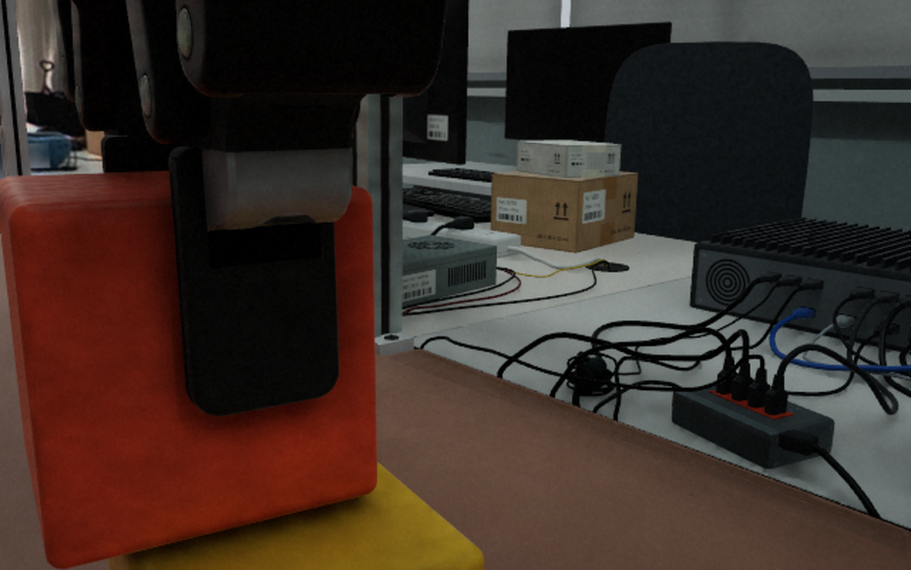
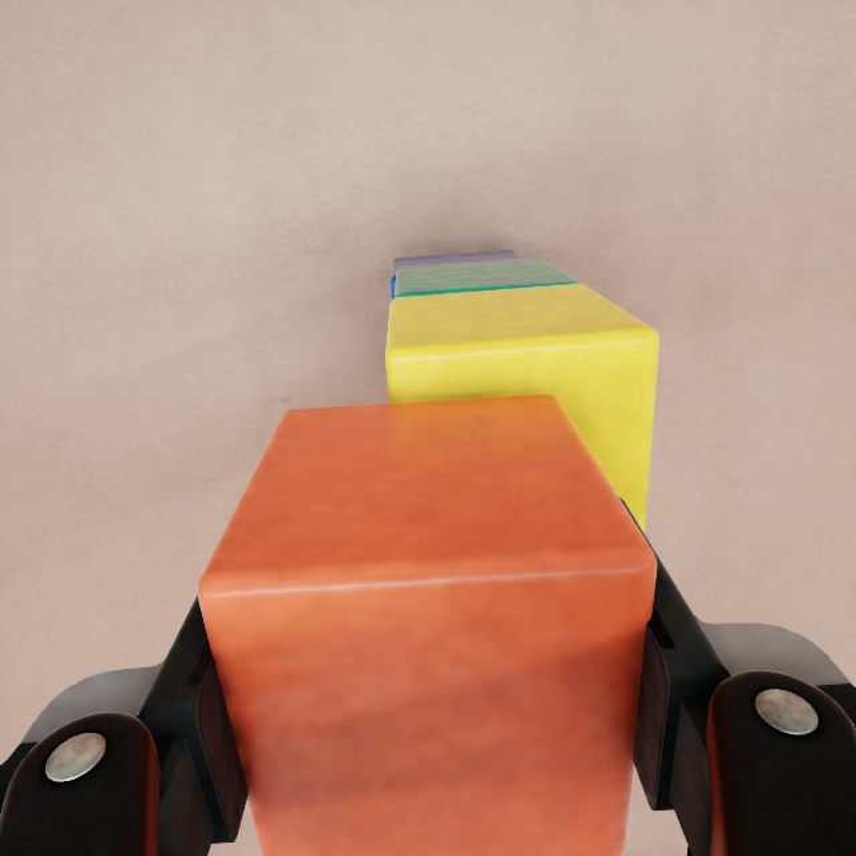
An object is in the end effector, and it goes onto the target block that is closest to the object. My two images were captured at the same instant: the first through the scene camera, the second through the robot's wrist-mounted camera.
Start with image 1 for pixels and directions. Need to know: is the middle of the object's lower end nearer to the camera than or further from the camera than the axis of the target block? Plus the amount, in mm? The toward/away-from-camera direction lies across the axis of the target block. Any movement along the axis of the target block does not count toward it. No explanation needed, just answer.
further, 17 mm

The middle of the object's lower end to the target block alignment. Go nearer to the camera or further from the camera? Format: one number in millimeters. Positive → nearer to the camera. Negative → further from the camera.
17
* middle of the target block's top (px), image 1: (283, 516)
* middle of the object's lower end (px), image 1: (193, 472)
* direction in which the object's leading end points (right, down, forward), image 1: [0.00, 0.98, 0.21]
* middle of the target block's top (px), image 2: (525, 462)
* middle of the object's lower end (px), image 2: (426, 518)
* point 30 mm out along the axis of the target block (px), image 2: (561, 550)
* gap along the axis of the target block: 2 mm
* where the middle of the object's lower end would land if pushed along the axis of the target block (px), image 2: (426, 513)
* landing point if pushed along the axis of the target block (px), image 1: (193, 481)

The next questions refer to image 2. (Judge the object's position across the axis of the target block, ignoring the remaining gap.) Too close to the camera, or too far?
Too far.

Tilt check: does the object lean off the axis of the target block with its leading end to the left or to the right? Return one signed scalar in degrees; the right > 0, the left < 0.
1

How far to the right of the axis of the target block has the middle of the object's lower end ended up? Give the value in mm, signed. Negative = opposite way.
-21

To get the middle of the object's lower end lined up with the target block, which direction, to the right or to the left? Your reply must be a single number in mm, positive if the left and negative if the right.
-21
